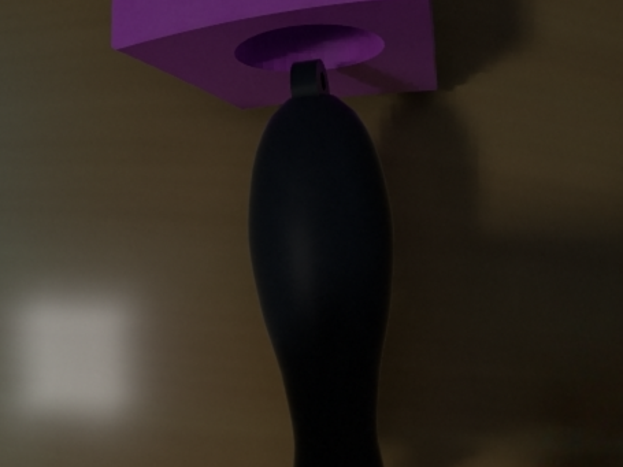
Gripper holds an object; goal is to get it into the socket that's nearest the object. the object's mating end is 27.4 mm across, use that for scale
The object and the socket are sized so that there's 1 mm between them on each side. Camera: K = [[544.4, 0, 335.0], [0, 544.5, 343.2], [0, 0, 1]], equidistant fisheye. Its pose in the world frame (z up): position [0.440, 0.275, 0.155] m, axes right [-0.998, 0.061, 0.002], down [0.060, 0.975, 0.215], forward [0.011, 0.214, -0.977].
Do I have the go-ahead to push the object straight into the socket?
Yes. It's lined up and straight, so push it straight in.

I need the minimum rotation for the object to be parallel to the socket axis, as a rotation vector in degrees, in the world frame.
[1, 0, 0]

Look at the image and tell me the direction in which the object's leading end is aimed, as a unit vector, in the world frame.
[0.01, -1.00, 0.01]

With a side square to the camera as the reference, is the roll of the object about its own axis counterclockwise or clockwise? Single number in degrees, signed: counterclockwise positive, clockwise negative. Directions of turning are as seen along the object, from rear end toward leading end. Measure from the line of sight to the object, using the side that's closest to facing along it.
13

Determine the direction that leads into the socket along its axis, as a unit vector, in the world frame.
[0.00, -1.00, 0.00]

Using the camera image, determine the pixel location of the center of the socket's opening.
(309, 50)

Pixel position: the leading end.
(309, 61)

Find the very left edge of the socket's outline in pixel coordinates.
(234, 56)

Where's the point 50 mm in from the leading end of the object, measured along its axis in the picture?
(326, 311)

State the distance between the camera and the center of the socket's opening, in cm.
11.2 cm

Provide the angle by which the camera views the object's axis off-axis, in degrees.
73 deg

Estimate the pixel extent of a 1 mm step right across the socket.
5.1

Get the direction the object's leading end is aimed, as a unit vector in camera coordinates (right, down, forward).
[-0.07, -0.97, -0.23]

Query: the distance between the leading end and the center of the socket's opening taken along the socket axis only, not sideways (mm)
2.4 mm

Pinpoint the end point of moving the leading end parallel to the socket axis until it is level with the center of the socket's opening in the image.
(308, 50)

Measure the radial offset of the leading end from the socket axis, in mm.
0.4 mm
